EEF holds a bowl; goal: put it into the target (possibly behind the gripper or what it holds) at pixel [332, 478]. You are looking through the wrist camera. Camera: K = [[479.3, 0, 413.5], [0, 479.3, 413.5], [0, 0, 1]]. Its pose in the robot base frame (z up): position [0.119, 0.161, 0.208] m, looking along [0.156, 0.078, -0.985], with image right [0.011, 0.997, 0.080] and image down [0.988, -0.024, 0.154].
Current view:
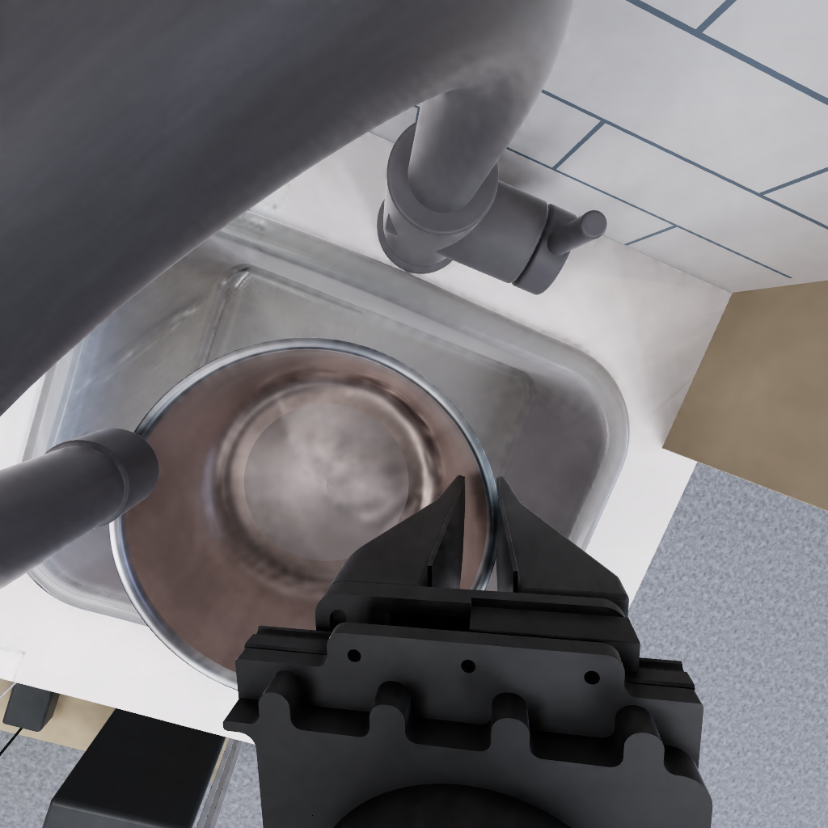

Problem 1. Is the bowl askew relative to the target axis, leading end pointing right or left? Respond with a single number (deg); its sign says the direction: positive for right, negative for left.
1
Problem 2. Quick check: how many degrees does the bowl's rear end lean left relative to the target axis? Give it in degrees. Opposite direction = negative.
1
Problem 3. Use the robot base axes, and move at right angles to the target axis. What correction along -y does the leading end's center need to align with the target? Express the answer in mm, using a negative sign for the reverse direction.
-1.0
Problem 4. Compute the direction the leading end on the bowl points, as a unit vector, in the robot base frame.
[0.00, 0.01, -1.00]
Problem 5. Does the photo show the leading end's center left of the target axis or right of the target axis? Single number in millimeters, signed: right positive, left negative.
-1.0
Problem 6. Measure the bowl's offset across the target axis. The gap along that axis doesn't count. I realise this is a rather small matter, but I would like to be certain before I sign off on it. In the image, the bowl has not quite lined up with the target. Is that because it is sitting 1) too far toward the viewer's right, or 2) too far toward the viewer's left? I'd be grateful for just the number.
2
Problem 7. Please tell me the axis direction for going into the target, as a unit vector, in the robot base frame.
[0.00, 0.00, -1.00]
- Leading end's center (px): (328, 483)
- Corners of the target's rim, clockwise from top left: (125, 187), (635, 391), (495, 708), (14, 569)
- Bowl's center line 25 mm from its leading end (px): (320, 504)
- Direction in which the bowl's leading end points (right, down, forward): [-0.07, -0.16, 0.98]
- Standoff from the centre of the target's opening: 7.9 mm
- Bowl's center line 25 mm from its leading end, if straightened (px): (321, 504)
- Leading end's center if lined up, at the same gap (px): (330, 483)
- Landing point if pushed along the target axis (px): (329, 478)
